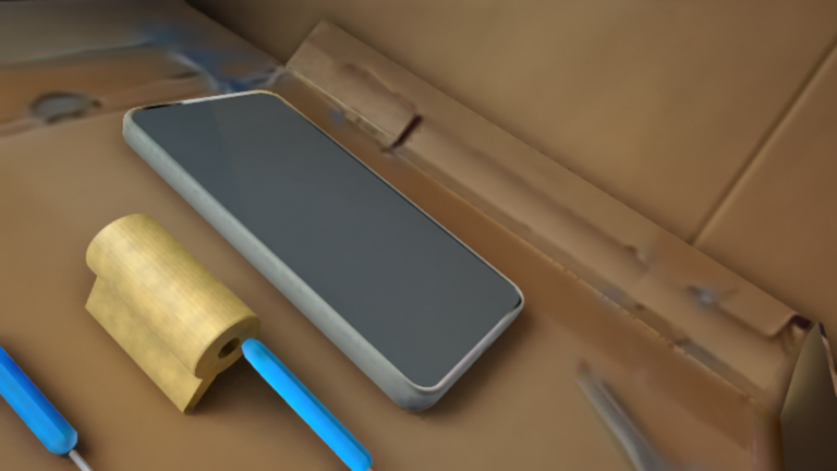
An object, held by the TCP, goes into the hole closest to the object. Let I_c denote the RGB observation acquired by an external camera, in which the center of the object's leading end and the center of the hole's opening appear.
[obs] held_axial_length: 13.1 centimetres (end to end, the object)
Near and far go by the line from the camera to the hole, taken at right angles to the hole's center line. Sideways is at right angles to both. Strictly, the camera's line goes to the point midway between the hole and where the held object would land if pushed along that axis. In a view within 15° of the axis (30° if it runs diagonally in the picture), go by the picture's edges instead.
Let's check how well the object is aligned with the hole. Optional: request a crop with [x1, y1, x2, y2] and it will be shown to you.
[200, 310, 340, 450]
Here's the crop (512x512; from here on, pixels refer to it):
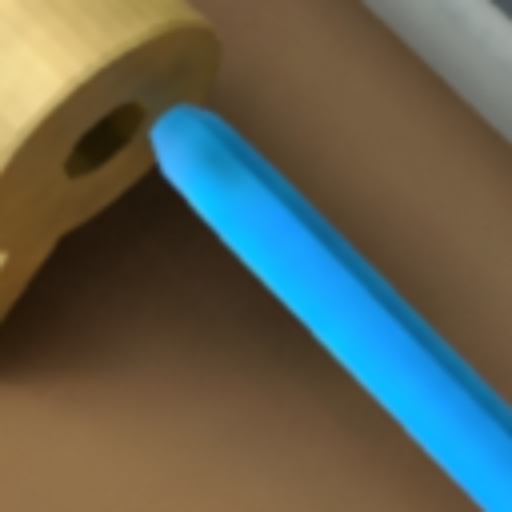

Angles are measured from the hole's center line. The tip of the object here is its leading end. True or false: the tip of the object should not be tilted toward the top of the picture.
True

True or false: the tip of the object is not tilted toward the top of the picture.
False

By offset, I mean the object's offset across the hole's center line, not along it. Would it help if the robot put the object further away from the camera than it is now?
No

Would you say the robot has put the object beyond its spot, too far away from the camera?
Yes
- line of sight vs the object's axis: 73.1 deg
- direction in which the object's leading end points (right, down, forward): [-0.73, -0.65, 0.20]
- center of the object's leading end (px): (165, 118)
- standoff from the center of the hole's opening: 1 mm
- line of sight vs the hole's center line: 68.0 deg
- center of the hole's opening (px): (106, 139)

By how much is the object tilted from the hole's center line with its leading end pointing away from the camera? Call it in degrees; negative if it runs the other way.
-4.4

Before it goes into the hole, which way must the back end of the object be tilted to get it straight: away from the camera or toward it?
The back end must be tilted 4.4° toward the camera.
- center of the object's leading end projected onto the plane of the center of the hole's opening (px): (153, 106)
